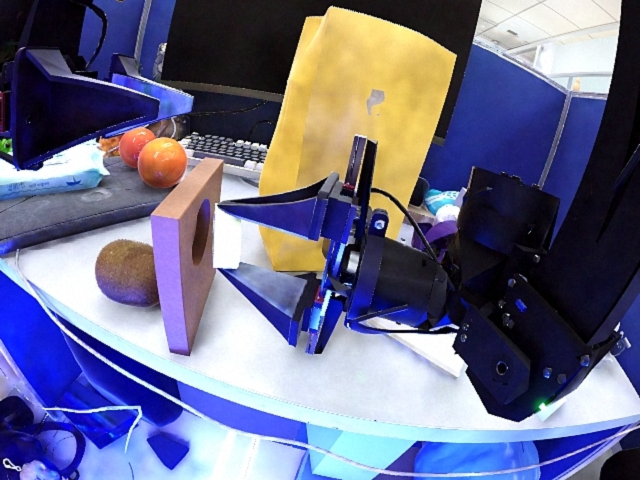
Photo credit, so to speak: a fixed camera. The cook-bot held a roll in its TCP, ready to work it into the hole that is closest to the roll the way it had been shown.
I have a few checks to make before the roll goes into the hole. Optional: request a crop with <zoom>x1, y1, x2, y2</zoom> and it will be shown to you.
<zoom>140, 150, 270, 280</zoom>
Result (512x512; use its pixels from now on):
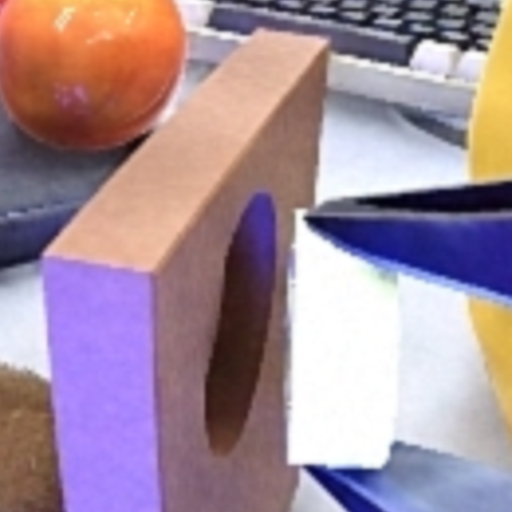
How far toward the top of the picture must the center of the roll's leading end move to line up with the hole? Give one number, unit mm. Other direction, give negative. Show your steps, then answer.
Leading end at (287, 336), hole at (242, 325)
Gap along the axis ≈ 8.8 mm
Pushed straight in, it lands at (242, 328)
Its miss has a component of 3.5 px toward the bottom of the picture
Scale that way ≈ 5.53 px/mm
Offset = 3.5 / 5.53 = 0.6 mm
Answer: +0.6
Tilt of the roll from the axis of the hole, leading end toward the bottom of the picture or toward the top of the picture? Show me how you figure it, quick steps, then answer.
Leading end at (287, 336)
10 mm back along its center line: (341, 338)
If it were straight, that would be at (340, 345)
The difference has a component of 7.1 px toward the top of the picture
At about 5.53 px/mm, that's 7.1 / 5.53 = 1.3 mm
Its tail end leans asin(1.3 / 10) = 7° that way, so its leading end points toward the bottom of the picture
Answer: Down
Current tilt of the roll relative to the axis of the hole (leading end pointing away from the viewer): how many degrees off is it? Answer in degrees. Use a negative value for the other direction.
-12
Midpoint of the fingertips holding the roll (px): (304, 341)
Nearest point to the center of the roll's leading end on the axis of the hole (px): (288, 332)
